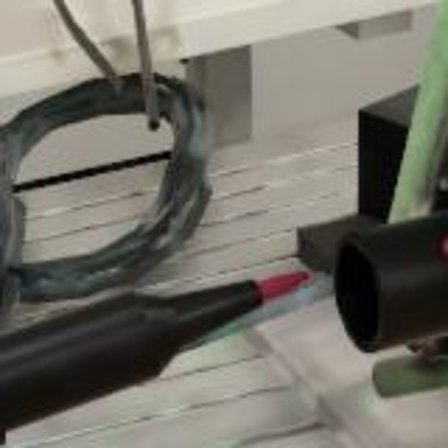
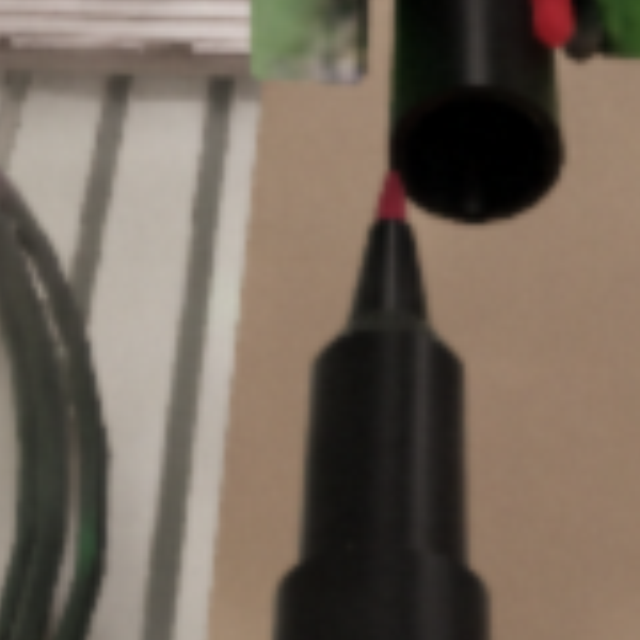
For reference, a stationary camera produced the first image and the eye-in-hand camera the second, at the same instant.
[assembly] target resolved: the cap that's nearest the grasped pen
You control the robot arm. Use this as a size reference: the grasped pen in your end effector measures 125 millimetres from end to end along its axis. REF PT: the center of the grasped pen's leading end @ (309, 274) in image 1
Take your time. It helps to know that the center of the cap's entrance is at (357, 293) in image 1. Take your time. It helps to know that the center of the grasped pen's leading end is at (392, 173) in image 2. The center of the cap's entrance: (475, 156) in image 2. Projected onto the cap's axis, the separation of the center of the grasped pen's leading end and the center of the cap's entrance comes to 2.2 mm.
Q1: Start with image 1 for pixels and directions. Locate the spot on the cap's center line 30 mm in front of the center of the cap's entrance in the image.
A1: (27, 371)

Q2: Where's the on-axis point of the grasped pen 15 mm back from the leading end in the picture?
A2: (152, 330)

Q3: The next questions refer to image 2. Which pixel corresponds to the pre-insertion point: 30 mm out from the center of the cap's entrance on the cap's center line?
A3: (484, 516)

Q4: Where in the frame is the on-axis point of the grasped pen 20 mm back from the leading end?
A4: (386, 434)

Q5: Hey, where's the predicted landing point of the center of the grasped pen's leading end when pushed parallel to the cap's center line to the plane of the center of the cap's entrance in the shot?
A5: (393, 150)

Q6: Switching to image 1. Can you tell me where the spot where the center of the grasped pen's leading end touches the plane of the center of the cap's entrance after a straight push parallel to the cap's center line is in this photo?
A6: (333, 268)

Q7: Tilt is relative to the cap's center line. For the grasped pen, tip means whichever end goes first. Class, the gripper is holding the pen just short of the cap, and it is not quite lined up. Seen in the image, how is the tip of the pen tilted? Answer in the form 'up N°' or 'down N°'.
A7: up 6°

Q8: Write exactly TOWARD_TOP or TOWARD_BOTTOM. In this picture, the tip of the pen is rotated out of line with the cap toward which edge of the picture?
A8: TOWARD_TOP

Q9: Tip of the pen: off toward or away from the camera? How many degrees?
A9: Toward, 3°

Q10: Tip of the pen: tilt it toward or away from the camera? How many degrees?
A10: Away, 3°

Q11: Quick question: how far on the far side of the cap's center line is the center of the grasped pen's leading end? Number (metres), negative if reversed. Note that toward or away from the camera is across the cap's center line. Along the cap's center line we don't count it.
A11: 0.0043

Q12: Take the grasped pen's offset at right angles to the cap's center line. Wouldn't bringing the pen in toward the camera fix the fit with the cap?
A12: Yes

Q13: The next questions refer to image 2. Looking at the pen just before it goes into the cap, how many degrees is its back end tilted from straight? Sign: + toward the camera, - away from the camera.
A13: -7°
